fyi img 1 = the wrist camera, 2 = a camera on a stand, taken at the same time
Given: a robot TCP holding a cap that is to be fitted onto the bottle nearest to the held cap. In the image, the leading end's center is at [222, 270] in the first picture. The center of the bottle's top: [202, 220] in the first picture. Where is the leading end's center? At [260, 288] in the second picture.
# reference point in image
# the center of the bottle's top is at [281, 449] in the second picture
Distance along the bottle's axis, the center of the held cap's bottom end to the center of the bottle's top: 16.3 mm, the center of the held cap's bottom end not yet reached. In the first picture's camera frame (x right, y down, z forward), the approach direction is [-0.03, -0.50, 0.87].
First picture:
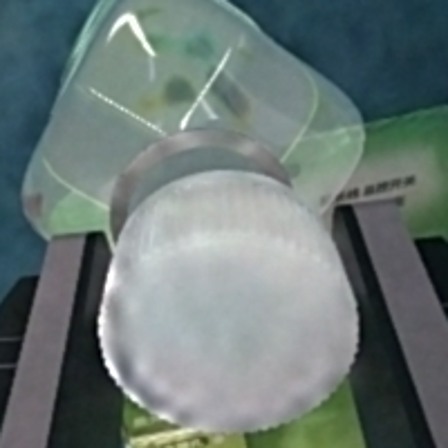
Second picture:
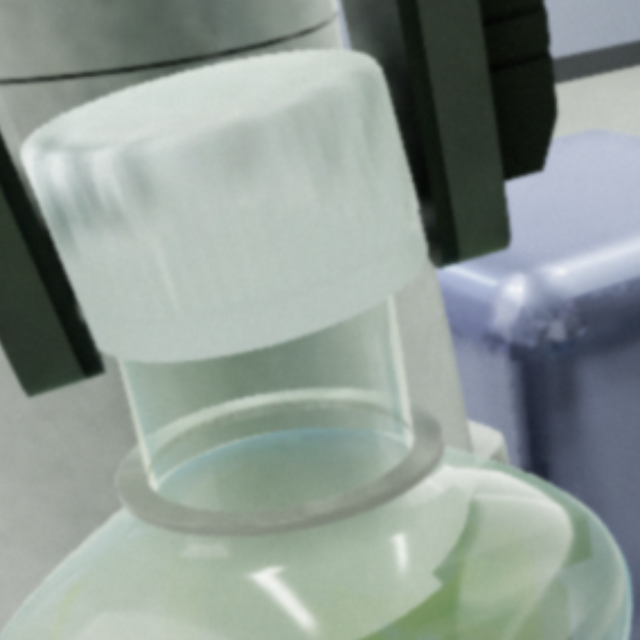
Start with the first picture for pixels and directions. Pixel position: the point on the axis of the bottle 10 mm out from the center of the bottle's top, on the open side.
[210, 248]
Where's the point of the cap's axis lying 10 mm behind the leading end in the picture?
[224, 310]
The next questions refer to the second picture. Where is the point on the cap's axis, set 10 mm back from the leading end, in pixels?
[226, 182]
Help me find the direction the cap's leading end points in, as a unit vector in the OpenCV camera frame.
[0.18, 0.83, 0.52]
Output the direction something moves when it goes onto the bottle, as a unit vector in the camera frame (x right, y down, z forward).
[0.07, 0.87, 0.50]
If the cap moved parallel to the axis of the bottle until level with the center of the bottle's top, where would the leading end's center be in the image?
[290, 449]
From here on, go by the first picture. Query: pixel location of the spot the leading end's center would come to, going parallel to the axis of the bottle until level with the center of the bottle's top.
[207, 220]
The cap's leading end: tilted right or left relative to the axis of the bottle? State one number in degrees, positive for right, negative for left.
7
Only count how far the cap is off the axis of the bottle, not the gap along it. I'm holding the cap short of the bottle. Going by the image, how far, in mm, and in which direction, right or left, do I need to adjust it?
0.8 mm, left
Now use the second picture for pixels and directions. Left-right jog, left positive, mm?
0.9 mm
